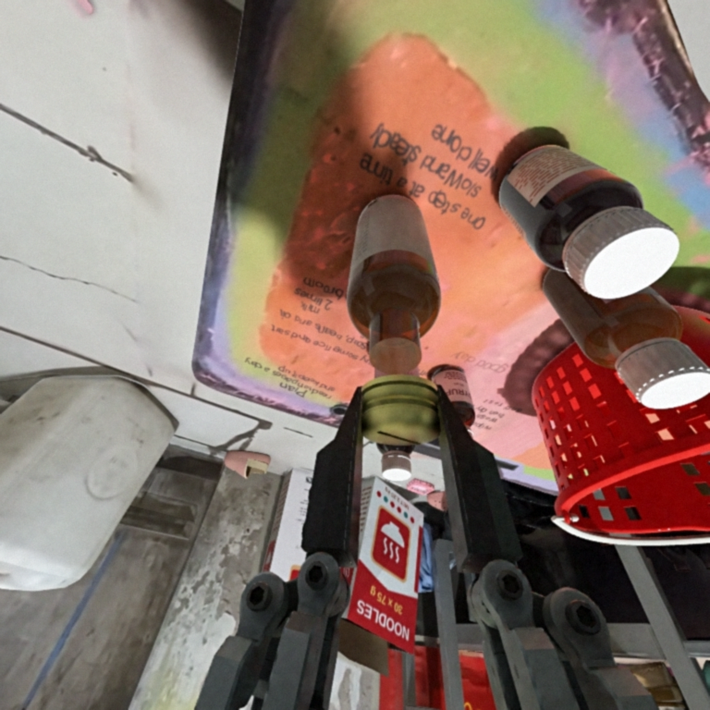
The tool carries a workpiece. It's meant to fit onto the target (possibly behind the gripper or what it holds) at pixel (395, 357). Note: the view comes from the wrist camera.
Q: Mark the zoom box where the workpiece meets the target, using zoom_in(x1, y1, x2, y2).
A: zoom_in(300, 320, 480, 500)
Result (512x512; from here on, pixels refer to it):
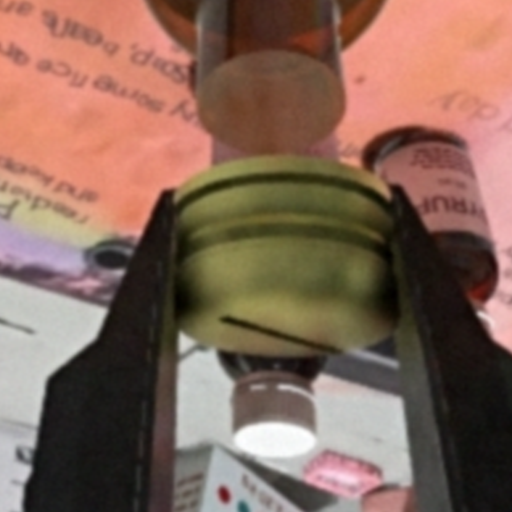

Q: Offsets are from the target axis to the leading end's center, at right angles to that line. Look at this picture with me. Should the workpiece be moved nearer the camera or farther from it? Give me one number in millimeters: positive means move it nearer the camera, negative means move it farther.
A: +4.8 mm

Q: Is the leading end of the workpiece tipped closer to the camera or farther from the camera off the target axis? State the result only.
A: Closer

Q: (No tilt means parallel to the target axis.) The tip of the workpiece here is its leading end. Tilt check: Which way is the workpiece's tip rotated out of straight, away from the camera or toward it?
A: The tip is rotated 14.1° toward the camera.

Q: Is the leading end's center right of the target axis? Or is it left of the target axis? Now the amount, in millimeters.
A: Right, 0.8 mm

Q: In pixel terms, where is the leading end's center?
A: [280, 200]

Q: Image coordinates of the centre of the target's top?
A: [270, 106]

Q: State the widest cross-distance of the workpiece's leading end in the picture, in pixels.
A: 219 px

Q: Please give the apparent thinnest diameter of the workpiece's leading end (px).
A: 89 px

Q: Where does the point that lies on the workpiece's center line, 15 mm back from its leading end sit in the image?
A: [283, 304]

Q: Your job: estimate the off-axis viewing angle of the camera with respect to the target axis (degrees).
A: 45.6 degrees

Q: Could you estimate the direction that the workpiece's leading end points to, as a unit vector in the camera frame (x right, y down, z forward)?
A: [0.04, -0.86, 0.51]

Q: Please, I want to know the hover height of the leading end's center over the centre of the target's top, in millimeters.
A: 14.0 mm

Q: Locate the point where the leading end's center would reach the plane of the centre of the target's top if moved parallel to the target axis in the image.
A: [277, 127]

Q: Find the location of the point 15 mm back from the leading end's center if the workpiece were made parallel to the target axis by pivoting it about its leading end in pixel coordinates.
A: [284, 292]
